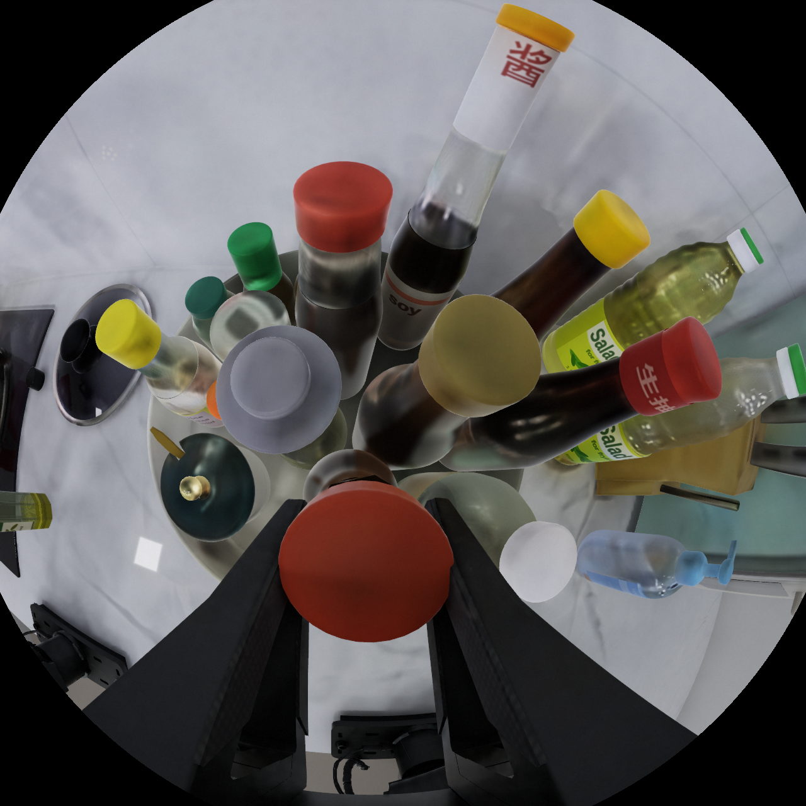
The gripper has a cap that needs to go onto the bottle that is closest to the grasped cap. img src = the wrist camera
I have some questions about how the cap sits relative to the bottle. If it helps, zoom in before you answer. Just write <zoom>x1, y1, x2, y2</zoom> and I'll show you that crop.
<zoom>210, 380, 480, 650</zoom>
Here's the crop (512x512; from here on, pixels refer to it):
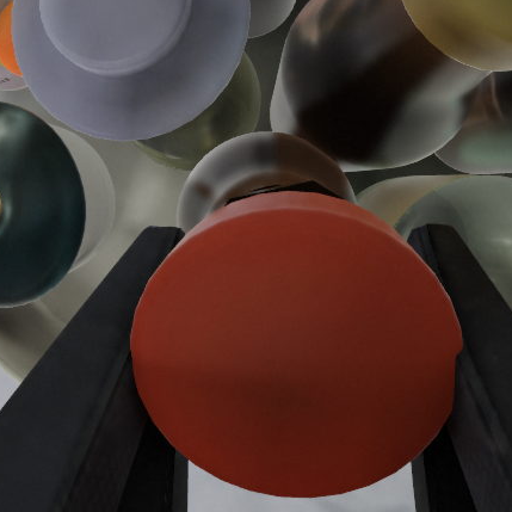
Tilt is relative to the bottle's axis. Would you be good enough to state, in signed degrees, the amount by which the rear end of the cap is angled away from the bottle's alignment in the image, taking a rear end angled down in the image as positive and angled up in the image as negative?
+7°
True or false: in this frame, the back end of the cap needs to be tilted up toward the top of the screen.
True
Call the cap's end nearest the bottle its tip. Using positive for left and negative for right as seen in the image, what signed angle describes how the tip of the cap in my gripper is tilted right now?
-4°
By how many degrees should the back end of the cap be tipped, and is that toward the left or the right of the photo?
4°, toward the right.
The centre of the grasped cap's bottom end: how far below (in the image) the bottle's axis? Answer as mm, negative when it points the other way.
3
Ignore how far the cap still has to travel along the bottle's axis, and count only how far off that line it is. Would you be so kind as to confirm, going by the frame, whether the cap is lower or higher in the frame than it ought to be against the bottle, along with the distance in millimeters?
Lower, 3 mm
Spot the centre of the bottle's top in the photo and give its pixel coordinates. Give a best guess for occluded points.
(296, 289)
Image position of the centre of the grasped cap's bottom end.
(296, 320)
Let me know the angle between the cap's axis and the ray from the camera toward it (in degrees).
21°
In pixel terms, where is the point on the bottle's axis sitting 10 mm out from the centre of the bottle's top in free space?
(303, 309)
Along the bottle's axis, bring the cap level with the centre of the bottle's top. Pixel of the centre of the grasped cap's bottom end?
(295, 316)
